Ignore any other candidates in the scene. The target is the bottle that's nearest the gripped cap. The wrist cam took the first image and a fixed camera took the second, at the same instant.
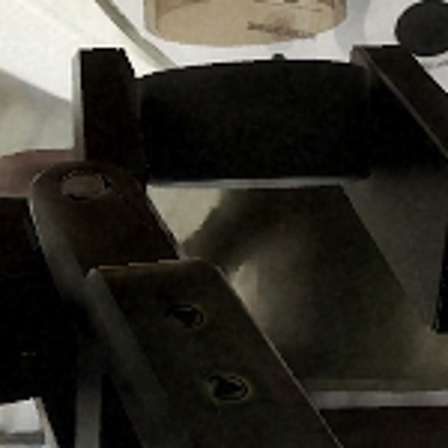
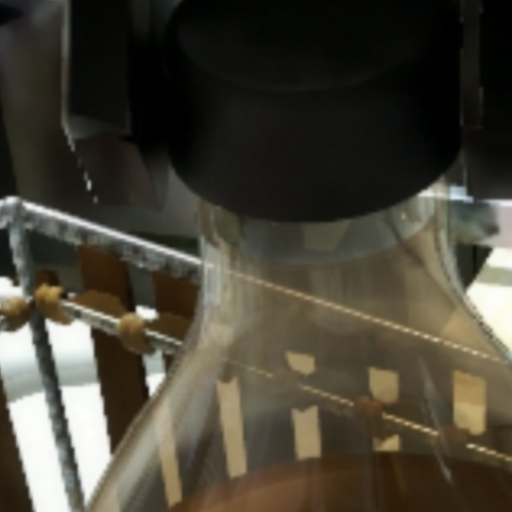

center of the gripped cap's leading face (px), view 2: [317, 137]
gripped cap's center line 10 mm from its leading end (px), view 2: [311, 53]
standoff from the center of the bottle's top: 7 mm
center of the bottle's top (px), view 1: [244, 22]
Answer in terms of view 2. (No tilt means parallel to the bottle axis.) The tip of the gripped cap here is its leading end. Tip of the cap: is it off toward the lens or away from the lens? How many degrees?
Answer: Away from the lens, 5°
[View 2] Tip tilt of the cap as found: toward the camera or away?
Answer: As found, the tip is tilted 5° away from the camera.
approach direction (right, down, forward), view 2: [0.05, 0.85, 0.52]
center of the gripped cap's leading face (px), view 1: [246, 76]
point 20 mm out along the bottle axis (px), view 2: [308, 27]
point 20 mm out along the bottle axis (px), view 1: [252, 172]
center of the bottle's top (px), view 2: [324, 203]
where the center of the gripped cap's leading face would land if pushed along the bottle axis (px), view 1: [243, 21]
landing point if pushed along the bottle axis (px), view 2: [322, 200]
